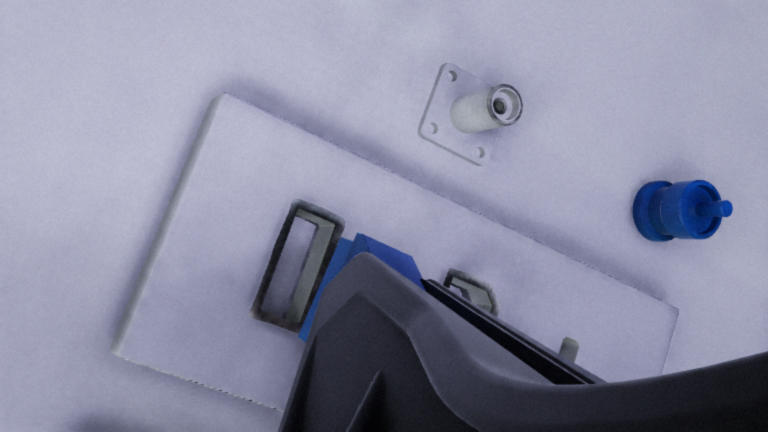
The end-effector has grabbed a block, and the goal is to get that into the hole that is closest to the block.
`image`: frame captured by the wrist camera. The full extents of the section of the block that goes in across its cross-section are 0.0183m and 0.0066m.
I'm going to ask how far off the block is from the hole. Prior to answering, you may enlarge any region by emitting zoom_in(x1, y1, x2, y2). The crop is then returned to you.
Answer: zoom_in(170, 122, 480, 432)
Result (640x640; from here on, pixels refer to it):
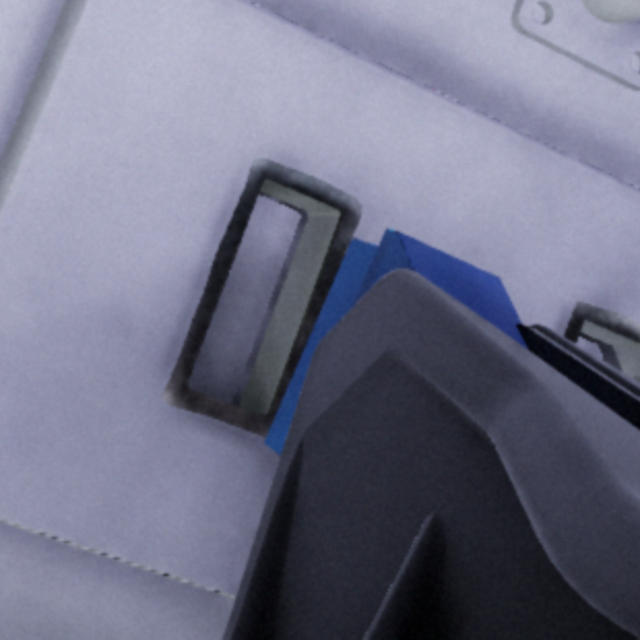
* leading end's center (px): [342, 354]
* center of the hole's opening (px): [267, 297]
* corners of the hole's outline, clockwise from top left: [264, 175], [345, 210], [270, 419], [185, 388]
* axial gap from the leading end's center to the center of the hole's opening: 15.6 mm
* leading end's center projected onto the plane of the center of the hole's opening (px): [274, 345]

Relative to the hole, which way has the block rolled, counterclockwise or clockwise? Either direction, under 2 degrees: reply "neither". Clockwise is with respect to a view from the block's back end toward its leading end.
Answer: neither

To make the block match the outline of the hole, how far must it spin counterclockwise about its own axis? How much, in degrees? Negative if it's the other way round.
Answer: +1

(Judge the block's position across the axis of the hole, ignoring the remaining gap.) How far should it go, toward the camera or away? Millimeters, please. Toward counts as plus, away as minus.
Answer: +1.2 mm

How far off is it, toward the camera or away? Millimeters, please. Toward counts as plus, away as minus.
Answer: -1.2 mm

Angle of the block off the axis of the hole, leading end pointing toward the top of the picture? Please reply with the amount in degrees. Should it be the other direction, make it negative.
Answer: +7
